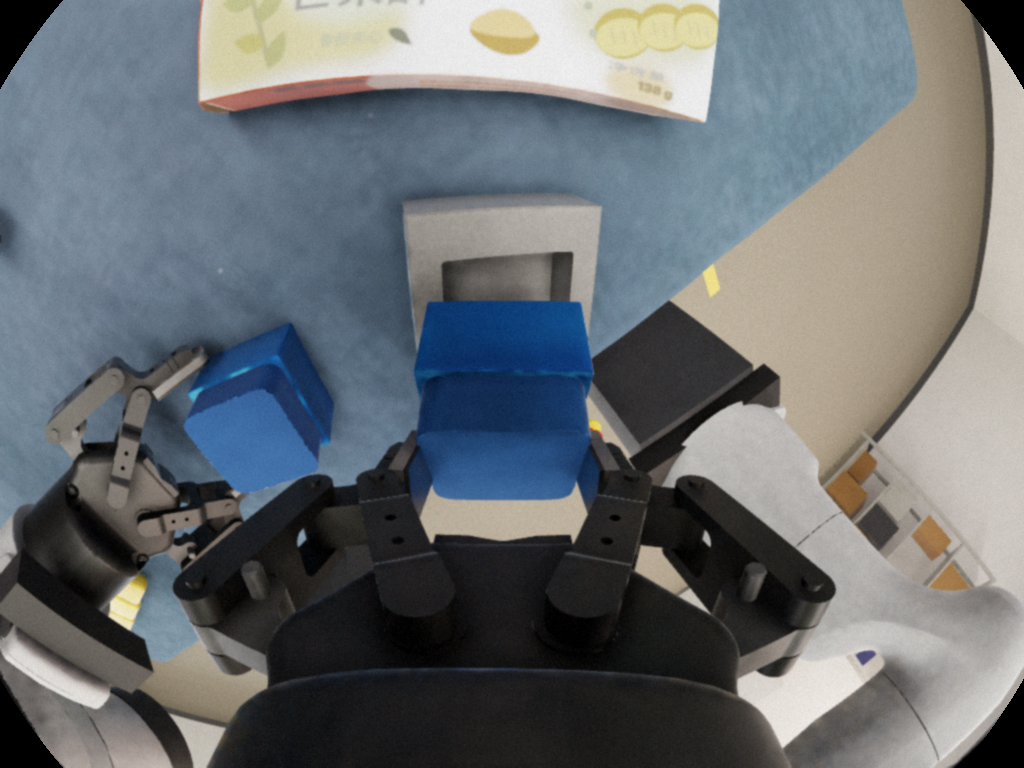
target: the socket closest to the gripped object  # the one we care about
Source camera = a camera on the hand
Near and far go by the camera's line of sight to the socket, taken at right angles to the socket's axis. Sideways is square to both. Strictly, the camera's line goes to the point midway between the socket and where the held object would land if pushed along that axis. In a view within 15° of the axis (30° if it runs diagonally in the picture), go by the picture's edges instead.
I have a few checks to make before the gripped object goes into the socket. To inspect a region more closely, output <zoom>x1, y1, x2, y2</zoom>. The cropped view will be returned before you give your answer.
<zoom>260, 190, 600, 530</zoom>
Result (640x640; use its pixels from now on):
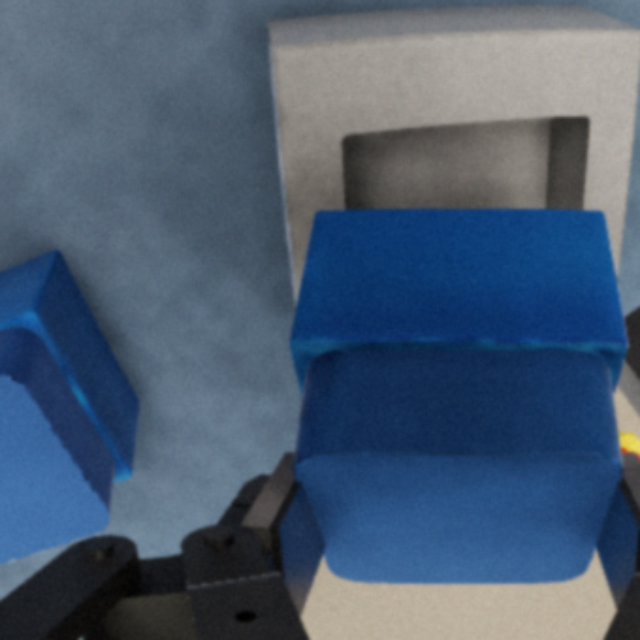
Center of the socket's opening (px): (469,239)
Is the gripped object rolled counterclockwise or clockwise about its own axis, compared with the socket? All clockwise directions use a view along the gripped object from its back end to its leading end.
Counterclockwise
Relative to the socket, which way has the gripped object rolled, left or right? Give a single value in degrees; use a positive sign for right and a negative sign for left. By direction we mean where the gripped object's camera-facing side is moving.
-2
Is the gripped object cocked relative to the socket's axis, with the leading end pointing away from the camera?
No
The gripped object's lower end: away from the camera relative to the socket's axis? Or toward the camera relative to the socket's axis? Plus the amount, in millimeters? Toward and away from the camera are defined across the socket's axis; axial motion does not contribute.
Away, 3.2 mm
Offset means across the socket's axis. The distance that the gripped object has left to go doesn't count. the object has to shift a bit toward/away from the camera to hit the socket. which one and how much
toward, 3.2 mm
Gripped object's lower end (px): (459,308)
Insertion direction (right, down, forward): [-0.28, -0.56, 0.78]
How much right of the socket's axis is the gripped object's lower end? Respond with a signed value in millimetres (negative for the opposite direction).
-11.2
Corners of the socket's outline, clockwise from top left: (340,134), (590,115), (572,325), (357,358)
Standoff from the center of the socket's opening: 20.8 mm
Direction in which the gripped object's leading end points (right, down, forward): [-0.01, -0.79, 0.61]
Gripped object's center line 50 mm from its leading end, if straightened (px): (527,436)
